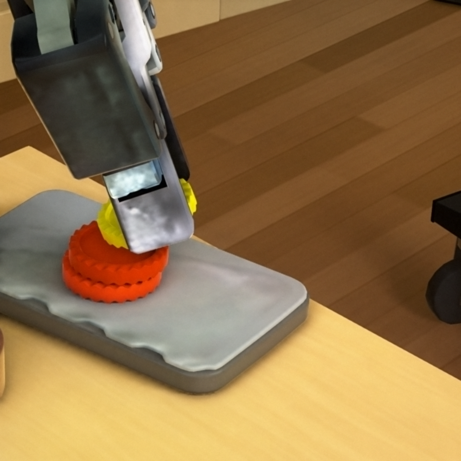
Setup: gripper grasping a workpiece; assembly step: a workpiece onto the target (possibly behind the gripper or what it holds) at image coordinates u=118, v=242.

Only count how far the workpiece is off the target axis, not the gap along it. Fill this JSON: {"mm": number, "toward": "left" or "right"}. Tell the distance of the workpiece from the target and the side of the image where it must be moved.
{"mm": 9.8, "toward": "left"}
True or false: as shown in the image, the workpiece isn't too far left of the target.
True
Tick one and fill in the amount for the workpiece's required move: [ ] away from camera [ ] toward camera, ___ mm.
Toward camera, 1.3 mm
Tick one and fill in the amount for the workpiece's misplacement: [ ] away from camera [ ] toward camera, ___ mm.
Away from camera, 1.3 mm
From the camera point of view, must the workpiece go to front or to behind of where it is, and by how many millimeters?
To front, 1.3 mm
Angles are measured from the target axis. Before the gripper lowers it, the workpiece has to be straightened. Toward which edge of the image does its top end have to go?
Right
